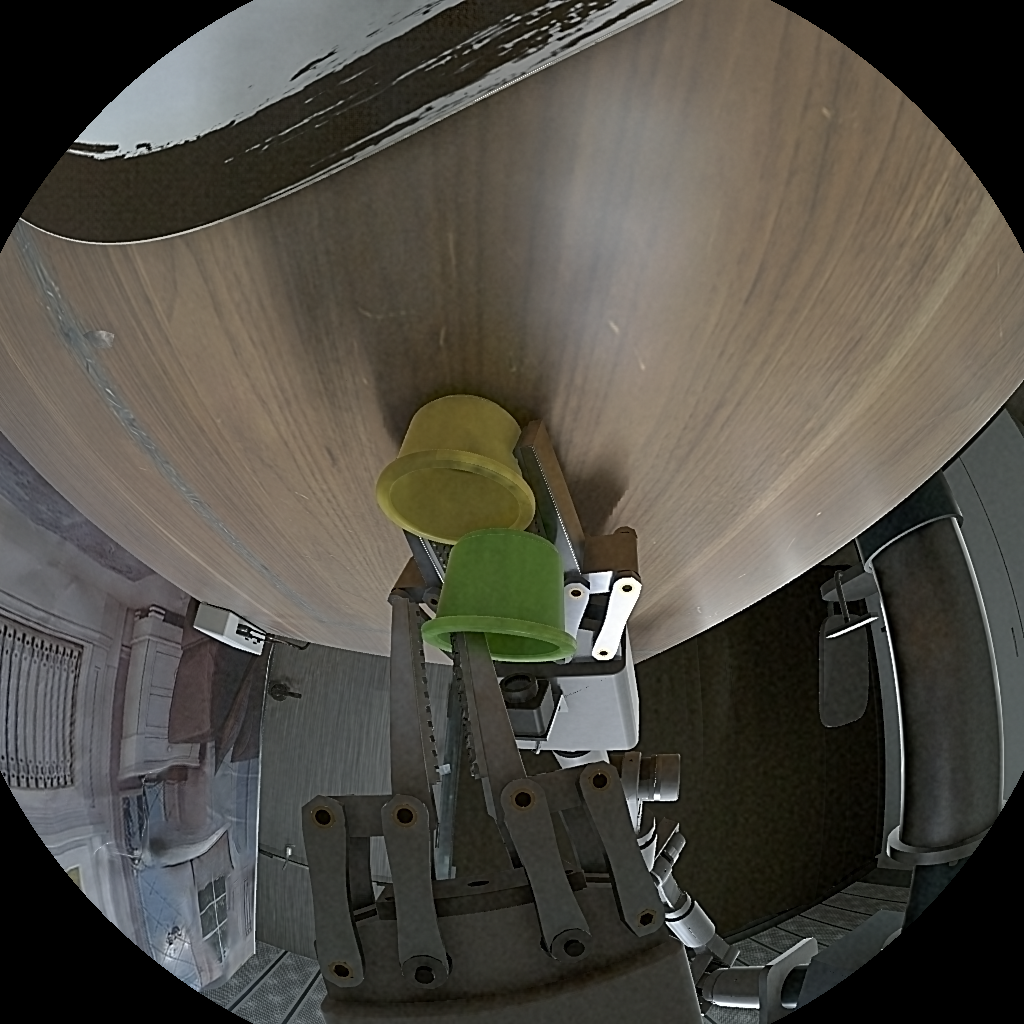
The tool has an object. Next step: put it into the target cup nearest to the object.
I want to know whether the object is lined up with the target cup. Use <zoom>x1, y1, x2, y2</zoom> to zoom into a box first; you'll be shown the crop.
<zoom>260, 360, 630, 730</zoom>
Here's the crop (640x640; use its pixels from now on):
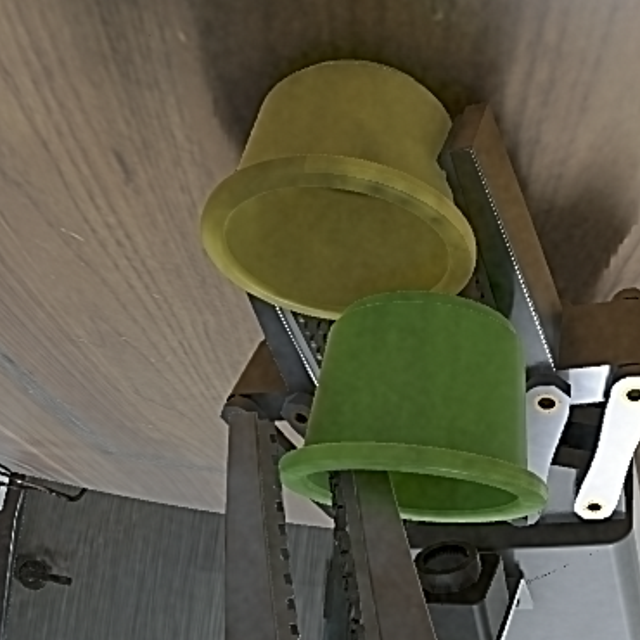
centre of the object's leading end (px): (427, 333)
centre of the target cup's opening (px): (334, 259)
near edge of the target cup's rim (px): (334, 189)
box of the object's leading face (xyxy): [339, 290, 516, 367]
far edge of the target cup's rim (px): (335, 311)
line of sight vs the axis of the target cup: 59.4°
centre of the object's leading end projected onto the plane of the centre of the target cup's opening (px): (430, 297)
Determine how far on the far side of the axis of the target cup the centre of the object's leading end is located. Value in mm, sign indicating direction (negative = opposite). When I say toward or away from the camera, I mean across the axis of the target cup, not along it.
11.0
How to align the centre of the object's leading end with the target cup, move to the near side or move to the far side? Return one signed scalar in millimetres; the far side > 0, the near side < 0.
-11.0
